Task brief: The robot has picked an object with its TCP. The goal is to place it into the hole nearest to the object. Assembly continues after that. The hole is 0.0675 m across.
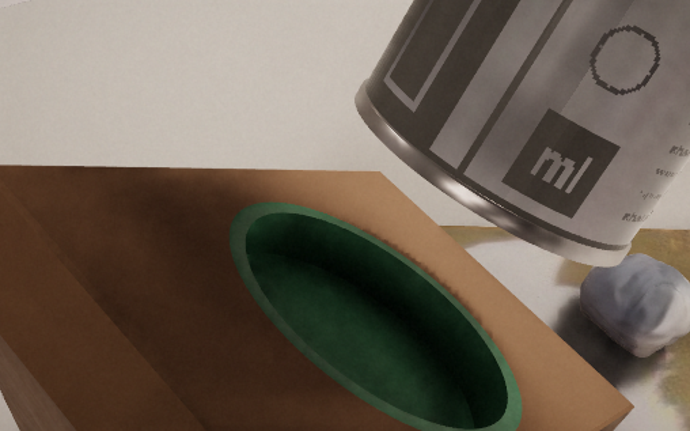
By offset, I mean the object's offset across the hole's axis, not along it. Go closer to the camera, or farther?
Closer.
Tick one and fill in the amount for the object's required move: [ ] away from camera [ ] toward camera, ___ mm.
Toward camera, 10.6 mm
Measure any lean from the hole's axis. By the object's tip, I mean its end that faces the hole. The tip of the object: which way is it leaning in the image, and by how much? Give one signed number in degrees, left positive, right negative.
-4°
